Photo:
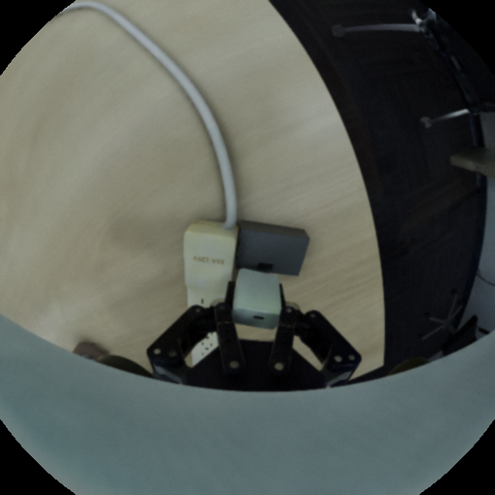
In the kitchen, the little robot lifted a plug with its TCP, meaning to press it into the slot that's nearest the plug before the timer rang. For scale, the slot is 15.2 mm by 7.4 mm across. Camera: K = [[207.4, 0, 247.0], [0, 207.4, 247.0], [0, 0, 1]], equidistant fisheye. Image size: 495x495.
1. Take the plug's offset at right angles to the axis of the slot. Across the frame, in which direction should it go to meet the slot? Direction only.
right
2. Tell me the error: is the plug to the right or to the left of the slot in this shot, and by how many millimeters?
To the left, 8.4 millimeters
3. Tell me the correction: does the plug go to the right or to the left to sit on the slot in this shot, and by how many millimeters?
To the right, 8.4 millimeters
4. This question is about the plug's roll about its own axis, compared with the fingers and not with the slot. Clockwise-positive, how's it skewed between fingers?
+12°
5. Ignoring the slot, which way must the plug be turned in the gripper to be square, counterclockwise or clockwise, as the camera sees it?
It must be turned counterclockwise in the gripper.
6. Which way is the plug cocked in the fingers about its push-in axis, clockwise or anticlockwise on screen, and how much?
clockwise, 12°
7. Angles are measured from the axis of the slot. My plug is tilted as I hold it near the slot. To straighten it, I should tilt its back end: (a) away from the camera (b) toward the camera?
b
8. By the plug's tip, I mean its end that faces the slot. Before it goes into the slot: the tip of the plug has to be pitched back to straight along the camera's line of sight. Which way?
Away from the lens
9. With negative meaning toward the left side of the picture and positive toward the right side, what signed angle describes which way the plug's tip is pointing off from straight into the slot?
+2°
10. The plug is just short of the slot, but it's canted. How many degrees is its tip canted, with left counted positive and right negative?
-2°
